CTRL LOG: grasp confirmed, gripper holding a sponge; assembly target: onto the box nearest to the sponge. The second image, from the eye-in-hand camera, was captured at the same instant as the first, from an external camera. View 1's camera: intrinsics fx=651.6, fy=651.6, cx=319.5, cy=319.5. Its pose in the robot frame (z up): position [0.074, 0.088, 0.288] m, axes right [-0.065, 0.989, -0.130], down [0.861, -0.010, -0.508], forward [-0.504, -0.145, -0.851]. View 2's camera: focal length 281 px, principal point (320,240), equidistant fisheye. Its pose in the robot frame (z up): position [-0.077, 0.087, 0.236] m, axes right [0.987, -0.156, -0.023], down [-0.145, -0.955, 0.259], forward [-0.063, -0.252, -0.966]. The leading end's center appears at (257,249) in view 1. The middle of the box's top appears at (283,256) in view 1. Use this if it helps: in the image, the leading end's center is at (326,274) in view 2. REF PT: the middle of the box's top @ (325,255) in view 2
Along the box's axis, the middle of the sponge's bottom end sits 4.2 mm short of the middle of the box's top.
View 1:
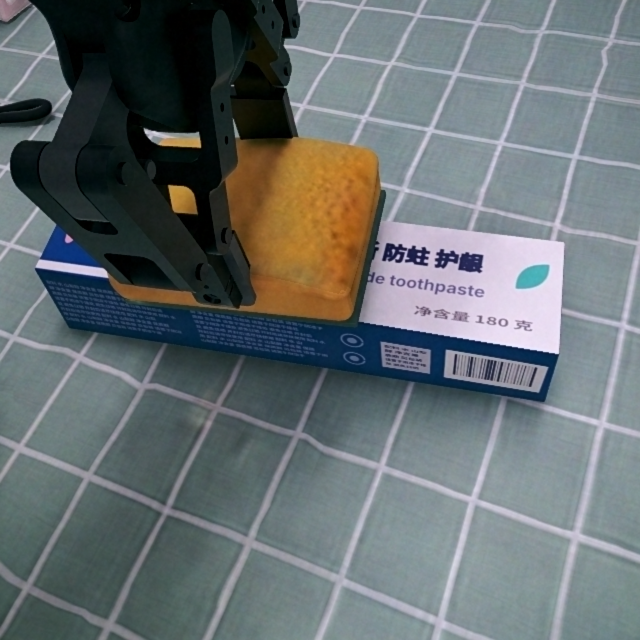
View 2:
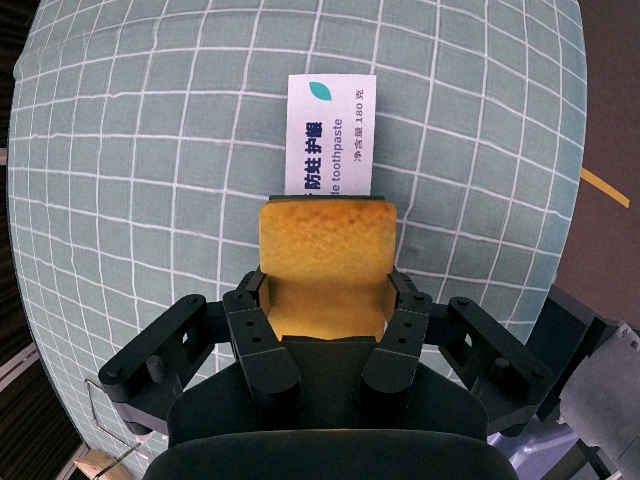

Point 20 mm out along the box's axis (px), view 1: (274,226)
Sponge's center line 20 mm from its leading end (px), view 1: (244,218)
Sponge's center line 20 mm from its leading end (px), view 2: (326,288)
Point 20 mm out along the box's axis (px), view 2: (325,267)
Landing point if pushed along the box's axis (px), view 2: (326,271)
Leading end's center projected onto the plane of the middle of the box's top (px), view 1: (259,255)

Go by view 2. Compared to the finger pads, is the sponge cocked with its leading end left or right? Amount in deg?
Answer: 0°

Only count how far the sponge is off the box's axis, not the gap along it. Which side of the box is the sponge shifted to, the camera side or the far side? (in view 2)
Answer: The far side, 10.5 mm.

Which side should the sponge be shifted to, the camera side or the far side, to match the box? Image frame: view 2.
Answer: The camera side, 10.5 mm.

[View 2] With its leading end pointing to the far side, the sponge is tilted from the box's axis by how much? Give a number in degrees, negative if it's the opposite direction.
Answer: -3

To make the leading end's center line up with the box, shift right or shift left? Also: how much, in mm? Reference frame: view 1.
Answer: 9.4 mm right

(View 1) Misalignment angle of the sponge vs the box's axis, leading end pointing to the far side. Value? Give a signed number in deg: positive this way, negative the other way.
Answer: -1

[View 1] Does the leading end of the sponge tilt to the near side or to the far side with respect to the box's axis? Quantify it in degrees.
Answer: 1° to the near side
